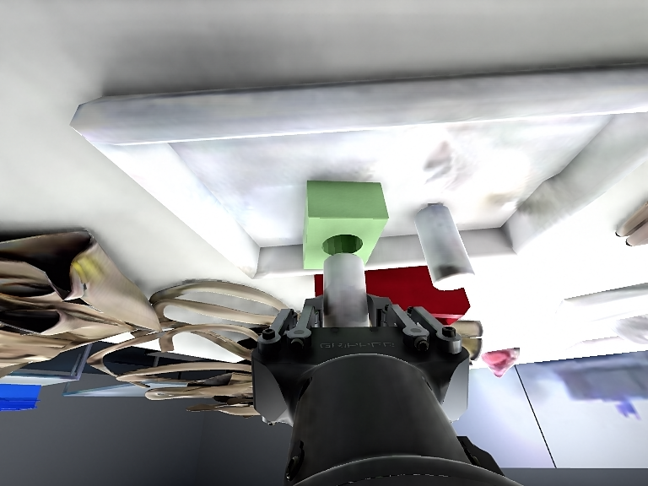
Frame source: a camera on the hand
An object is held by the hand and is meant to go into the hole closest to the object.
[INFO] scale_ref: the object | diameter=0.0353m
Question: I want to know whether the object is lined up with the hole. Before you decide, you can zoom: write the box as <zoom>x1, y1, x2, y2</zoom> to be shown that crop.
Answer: <zoom>270, 220, 400, 350</zoom>
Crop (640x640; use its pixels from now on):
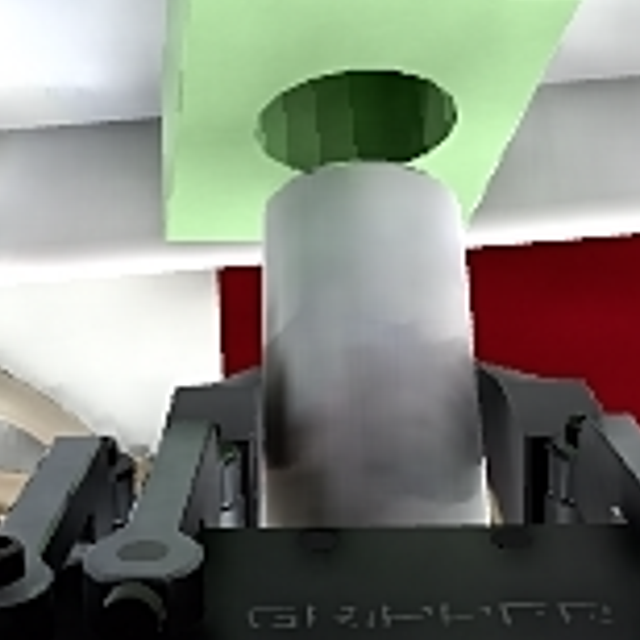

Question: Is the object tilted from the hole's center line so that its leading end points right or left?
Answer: right

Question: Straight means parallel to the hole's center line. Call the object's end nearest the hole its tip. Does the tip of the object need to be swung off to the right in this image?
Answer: No.
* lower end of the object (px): x=360, y=202
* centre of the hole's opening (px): x=355, y=125
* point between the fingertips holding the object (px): x=366, y=374
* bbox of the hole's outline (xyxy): [254, 69, 458, 175]
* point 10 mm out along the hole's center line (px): x=361, y=172
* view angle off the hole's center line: 59.1°
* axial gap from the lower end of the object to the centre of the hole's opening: 15 mm
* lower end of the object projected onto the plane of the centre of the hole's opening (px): x=352, y=131
